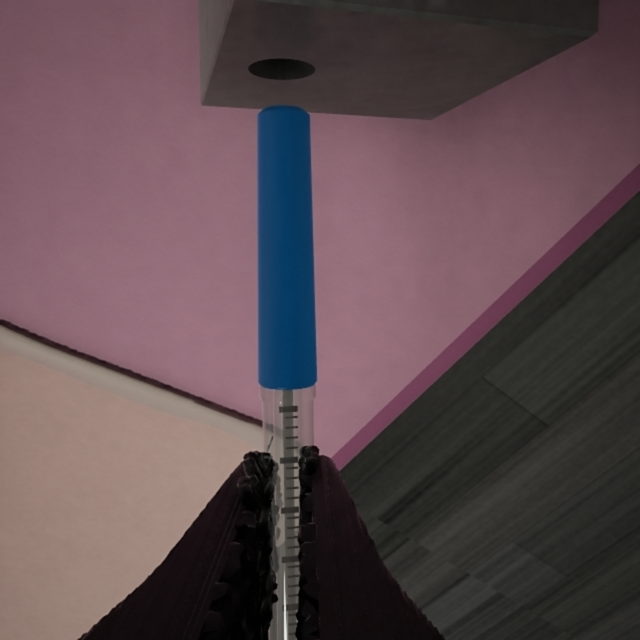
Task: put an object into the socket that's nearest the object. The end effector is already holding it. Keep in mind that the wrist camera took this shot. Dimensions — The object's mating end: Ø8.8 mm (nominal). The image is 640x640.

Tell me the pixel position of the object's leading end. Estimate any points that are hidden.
(283, 110)

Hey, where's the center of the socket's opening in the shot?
(281, 69)

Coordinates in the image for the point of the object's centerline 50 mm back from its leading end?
(288, 439)

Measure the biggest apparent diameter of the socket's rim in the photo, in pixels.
67 px

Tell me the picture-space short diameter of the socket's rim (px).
21 px

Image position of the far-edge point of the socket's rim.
(281, 79)

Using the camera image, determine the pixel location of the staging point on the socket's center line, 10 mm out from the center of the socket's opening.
(282, 140)

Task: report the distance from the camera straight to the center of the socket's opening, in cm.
9.5 cm

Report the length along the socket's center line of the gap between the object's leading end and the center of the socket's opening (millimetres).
5.3 mm

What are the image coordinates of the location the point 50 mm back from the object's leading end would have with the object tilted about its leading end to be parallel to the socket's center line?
(286, 441)

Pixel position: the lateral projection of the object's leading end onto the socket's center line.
(282, 107)

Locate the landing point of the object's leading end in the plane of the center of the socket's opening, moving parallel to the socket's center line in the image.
(283, 73)

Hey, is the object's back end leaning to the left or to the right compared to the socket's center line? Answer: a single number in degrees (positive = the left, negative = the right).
0

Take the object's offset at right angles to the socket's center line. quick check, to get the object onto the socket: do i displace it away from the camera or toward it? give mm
toward the camera, 1.5 mm

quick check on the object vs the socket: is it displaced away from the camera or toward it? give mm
away from the camera, 1.5 mm

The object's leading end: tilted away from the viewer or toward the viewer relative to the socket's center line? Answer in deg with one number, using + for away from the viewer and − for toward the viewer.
-1

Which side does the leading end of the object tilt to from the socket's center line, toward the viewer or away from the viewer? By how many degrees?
toward, 1°
